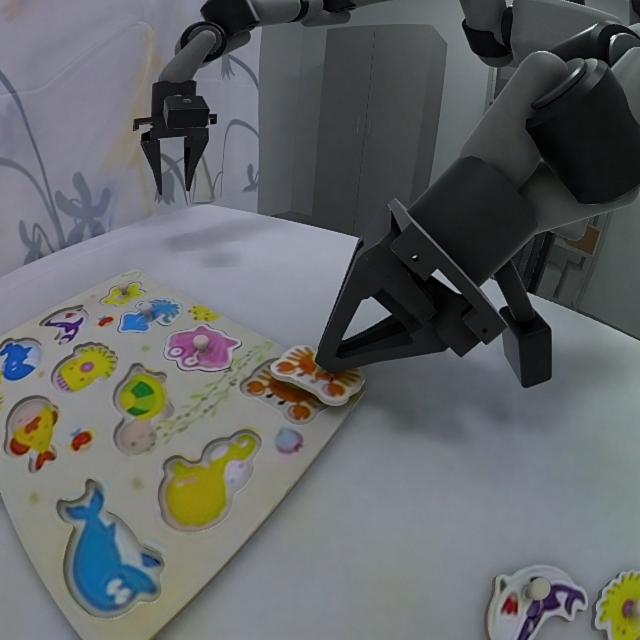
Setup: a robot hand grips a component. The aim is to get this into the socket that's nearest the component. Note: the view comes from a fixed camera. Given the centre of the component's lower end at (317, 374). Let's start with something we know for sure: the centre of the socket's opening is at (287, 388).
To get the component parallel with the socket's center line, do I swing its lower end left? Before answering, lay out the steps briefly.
Lower end at (317, 374)
10 mm back along its center line: (319, 362)
If it were straight, that would be at (319, 363)
The difference has a component of 0.7 px right
At about 1.56 px/mm, that's 0.7 / 1.56 = 0.4 mm
Its top leans asin(0.4 / 10) = 2° that way, so its lower end points left
So: no
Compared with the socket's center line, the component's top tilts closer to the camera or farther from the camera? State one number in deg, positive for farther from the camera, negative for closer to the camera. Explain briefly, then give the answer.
Lower end at (317, 374)
10 mm back along its center line: (319, 362)
If it were straight, that would be at (319, 363)
The difference has a component of 0.9 px farther from the camera
At about 1.01 px/mm, that's 0.9 / 1.01 = 0.9 mm
Its top leans asin(0.9 / 10) = 5° that way, so its lower end points closer to the camera
So: 5
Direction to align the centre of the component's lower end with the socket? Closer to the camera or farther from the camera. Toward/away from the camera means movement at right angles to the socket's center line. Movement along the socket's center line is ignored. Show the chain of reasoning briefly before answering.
Lower end at (317, 374), socket at (287, 388)
Gap along the axis ≈ 7.2 mm
Pushed straight in, it lands at (317, 382)
Its miss has a component of 7.9 px farther from the camera
Scale that way ≈ 1.05 px/mm
Offset = 7.9 / 1.05 = 7.5 mm
So: closer
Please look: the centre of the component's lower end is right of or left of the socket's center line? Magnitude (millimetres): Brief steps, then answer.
Lower end at (317, 374), socket at (287, 388)
Gap along the axis ≈ 7.2 mm
Pushed straight in, it lands at (317, 382)
Its miss has a component of 29.1 px right
Scale that way ≈ 1.51 px/mm
Offset = 29.1 / 1.51 = 19.3 mm
So: 19.3 mm right
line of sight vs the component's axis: 53 deg
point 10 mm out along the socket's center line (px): (287, 377)
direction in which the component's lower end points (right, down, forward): [-0.12, 0.88, 0.46]
